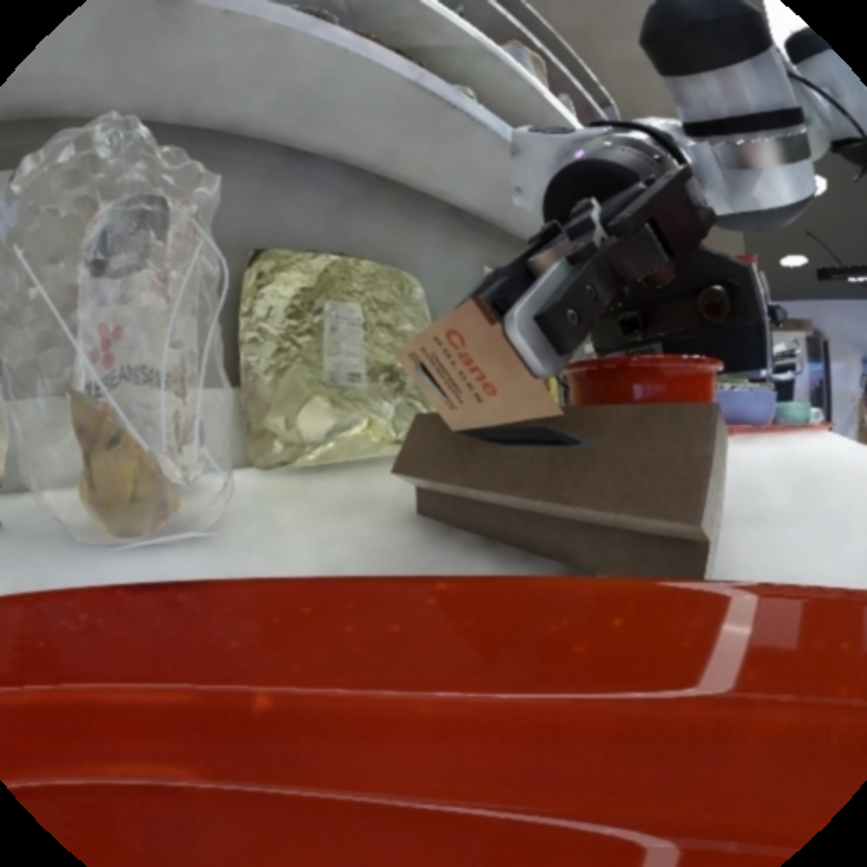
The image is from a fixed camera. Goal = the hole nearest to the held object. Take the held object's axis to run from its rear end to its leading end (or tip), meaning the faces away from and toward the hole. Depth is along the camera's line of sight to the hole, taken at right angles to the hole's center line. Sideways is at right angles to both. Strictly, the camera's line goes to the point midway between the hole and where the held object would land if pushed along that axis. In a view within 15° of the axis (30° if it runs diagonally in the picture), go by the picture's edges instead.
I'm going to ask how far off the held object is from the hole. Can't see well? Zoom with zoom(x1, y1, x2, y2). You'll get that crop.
zoom(380, 260, 710, 590)
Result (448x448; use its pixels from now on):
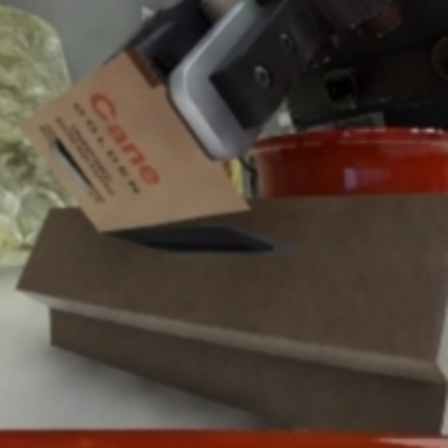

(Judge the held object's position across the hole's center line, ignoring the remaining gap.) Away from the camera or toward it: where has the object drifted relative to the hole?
Toward it

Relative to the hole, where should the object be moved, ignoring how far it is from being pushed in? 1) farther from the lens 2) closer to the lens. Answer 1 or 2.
1

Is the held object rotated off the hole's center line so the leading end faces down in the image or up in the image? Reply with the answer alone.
Down

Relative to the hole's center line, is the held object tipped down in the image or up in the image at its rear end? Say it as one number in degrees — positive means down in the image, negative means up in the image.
-15.8

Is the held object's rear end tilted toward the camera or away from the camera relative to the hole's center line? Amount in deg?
Away, 18.4 deg

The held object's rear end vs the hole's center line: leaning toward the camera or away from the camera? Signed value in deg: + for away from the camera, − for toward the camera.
18.4

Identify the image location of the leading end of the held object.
(161, 223)

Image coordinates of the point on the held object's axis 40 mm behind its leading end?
(68, 101)

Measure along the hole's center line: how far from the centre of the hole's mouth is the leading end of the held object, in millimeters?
12 mm

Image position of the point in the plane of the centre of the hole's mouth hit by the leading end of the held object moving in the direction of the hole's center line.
(188, 243)

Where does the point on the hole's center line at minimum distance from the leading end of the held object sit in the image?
(145, 218)
